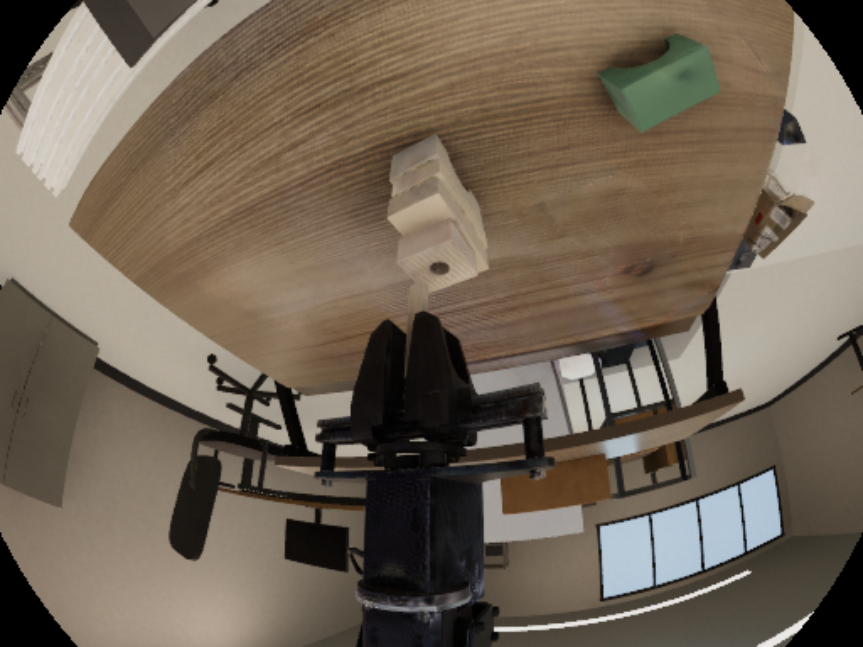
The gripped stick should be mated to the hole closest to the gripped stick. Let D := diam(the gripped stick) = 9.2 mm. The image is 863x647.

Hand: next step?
Shift the gripped stick 0.010 m right and 0.007 m to the near side. Then push it straight in.

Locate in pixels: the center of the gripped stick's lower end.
(418, 288)

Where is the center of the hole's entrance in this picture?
(439, 269)

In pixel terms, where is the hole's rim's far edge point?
(439, 275)

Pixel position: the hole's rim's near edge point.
(439, 262)

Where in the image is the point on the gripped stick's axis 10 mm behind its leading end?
(418, 304)

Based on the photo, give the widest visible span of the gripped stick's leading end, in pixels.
19

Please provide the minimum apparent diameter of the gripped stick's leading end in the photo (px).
12

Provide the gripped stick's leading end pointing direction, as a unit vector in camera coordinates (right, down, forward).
[0.01, -0.84, 0.55]

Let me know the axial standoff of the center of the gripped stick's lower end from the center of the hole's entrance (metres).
0.006

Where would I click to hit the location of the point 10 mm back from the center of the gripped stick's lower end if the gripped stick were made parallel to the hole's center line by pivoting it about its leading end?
(418, 305)

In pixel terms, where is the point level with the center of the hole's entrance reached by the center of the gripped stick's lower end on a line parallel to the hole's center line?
(418, 278)

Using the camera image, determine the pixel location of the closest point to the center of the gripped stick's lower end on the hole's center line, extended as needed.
(440, 279)

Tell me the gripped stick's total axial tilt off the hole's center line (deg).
1
